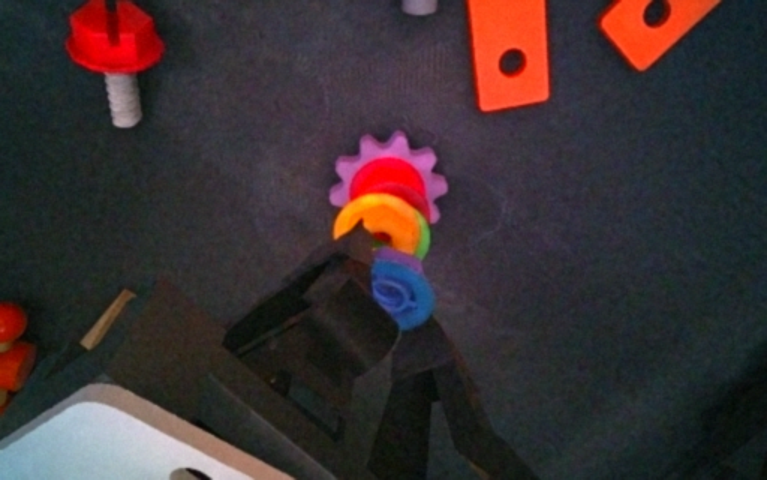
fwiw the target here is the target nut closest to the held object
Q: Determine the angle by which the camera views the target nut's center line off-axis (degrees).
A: 29 degrees
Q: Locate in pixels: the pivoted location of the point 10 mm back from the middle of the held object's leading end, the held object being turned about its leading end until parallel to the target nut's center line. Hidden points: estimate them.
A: (393, 288)
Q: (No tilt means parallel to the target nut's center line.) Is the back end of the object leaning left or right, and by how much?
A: Left, 15°
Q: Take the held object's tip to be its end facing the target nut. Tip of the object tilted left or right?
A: Right
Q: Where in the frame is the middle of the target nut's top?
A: (379, 247)
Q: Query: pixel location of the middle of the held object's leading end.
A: (391, 273)
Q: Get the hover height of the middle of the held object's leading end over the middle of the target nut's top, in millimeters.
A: 9 mm
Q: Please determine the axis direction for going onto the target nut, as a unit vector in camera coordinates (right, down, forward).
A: [-0.07, -0.46, 0.88]
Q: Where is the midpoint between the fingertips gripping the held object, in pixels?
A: (388, 272)
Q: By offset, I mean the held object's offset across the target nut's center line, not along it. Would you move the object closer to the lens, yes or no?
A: Yes
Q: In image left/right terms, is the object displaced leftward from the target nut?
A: No
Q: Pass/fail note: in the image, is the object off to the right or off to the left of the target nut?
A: Off to the right
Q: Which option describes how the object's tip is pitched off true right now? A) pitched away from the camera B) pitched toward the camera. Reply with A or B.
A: B
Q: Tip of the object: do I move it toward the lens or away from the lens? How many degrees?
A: Away from the lens, 10°
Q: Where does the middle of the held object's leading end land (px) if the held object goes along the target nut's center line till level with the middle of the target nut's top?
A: (389, 261)
